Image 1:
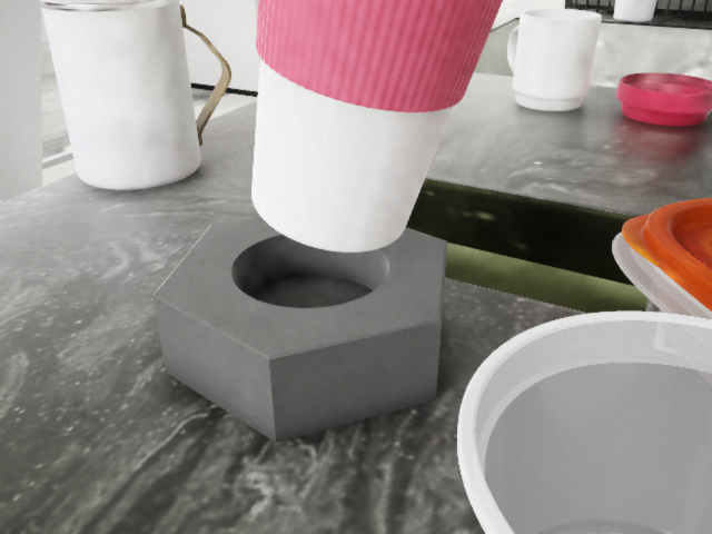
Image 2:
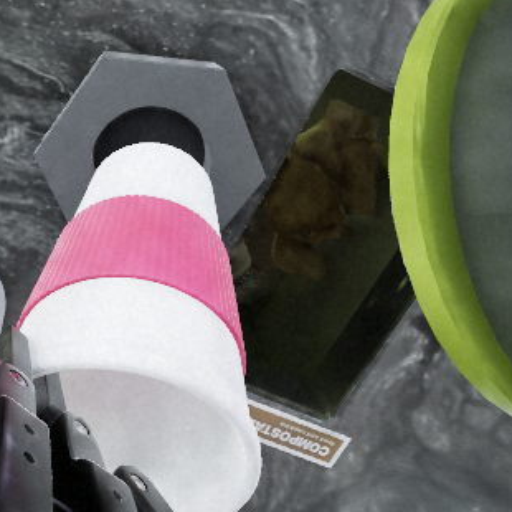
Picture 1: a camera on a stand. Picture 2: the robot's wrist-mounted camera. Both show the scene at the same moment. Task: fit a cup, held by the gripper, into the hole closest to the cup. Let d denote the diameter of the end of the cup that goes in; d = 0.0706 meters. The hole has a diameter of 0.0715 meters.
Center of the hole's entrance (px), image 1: (310, 265)
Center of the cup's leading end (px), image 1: (329, 207)
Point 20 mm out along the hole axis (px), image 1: (309, 225)
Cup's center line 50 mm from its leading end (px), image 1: (354, 99)
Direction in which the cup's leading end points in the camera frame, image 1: [-0.22, 0.78, 0.58]
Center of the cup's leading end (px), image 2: (151, 196)
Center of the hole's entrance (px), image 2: (150, 166)
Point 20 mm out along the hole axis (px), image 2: (152, 175)
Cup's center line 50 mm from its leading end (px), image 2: (143, 250)
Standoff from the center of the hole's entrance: 29.1 mm
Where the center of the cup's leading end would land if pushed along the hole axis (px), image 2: (149, 181)
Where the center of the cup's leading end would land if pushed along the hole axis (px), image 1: (330, 266)
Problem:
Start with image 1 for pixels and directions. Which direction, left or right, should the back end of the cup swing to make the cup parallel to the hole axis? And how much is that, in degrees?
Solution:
Left, 12.1 deg
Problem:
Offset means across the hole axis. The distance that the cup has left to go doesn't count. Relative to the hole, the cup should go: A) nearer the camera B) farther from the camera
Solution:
B
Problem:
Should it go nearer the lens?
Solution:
No
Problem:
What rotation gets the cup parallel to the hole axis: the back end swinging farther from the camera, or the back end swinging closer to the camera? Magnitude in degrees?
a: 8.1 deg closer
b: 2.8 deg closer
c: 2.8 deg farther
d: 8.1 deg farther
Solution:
d
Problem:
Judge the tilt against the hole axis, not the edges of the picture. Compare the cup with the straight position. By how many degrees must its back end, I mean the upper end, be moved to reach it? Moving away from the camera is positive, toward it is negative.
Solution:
+8.1°
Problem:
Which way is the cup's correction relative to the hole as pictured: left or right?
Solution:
Left
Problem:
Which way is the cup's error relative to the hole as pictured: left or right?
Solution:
Right
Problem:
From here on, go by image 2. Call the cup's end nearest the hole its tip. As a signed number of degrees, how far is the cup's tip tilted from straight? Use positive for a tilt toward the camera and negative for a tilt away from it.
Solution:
+11.9°
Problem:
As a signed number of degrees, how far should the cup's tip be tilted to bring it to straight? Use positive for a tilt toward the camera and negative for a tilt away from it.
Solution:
-11.9°
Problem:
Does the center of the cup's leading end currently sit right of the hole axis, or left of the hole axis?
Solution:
Left
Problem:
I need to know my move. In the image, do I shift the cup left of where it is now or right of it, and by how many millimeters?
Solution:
Right of it, 2.0 mm
